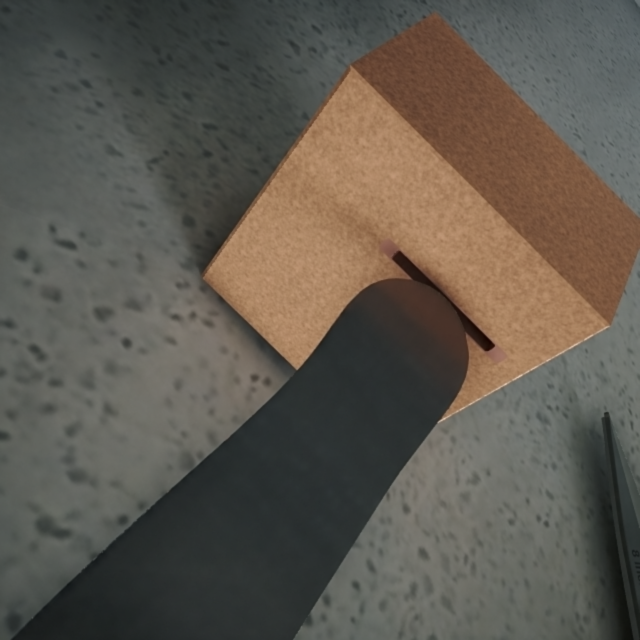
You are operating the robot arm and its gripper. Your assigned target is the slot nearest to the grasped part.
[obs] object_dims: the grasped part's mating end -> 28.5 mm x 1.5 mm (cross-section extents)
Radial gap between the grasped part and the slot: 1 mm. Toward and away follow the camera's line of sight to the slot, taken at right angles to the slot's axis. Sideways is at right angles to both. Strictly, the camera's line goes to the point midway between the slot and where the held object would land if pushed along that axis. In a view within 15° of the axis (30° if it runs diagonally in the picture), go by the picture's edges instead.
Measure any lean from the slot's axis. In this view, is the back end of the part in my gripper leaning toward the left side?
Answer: Yes
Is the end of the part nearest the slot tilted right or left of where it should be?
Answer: right
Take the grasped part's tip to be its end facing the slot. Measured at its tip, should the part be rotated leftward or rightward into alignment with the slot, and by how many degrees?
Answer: Leftward, 2°
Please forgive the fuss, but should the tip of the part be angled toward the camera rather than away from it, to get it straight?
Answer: No
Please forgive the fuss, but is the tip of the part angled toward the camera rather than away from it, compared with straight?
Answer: Yes
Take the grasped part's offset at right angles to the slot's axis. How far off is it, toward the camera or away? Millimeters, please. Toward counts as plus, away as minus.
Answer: +3 mm
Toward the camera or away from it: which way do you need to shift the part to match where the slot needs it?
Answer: Away
